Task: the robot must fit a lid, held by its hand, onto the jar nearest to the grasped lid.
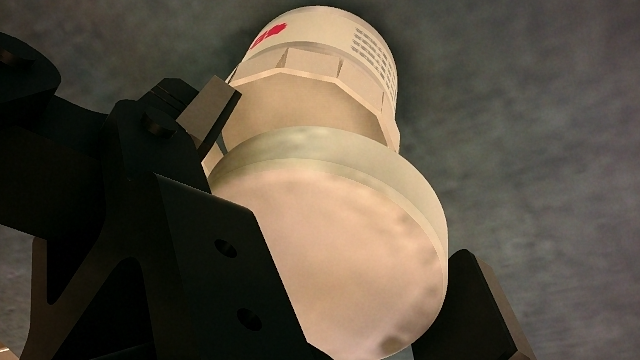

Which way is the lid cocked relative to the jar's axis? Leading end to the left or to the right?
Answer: right
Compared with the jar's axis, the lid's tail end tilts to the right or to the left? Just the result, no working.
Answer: left
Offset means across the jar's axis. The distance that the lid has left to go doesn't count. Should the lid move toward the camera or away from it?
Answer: away
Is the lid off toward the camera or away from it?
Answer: toward
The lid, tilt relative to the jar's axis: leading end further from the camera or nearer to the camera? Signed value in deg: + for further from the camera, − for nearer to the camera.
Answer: 1
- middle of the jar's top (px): (295, 161)
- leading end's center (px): (320, 233)
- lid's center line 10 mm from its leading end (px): (312, 265)
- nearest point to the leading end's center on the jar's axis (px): (273, 233)
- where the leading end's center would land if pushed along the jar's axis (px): (336, 160)
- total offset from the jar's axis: 10 mm
